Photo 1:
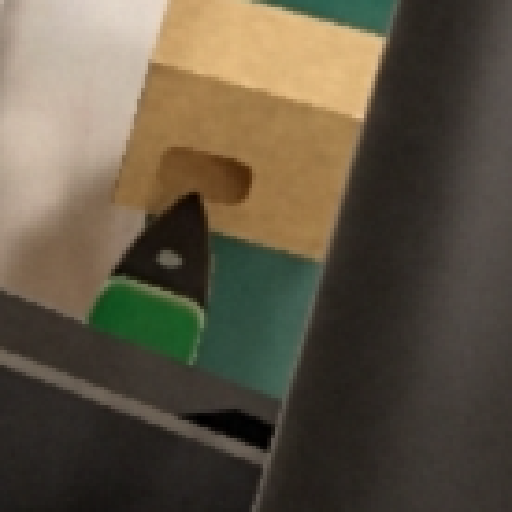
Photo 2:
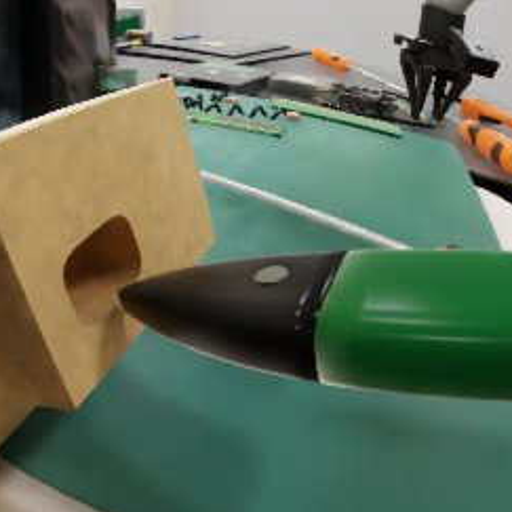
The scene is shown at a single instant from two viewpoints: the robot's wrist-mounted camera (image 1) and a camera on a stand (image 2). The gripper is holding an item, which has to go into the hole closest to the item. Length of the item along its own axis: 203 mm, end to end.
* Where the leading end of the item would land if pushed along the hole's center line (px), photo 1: (196, 193)
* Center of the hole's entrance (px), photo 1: (204, 176)
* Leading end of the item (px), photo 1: (195, 196)
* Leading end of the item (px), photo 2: (120, 298)
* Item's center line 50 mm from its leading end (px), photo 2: (429, 317)
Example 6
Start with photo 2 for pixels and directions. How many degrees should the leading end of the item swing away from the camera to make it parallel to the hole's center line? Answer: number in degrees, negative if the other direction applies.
-6
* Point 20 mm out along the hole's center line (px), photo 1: (195, 232)
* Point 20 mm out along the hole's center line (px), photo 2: (214, 261)
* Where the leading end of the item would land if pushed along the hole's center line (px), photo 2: (114, 298)
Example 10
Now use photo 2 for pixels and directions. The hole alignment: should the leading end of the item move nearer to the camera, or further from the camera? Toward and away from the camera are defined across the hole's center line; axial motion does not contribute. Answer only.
Nearer
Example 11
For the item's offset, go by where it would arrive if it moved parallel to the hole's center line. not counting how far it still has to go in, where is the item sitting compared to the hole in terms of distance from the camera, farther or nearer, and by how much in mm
farther, 2.0 mm
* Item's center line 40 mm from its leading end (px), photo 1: (149, 314)
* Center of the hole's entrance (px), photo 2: (106, 268)
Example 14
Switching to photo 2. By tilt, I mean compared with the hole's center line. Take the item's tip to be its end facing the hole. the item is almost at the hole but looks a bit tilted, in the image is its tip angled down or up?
its tip is angled up.
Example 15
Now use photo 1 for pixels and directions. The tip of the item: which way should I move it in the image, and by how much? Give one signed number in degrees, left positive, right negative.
7°
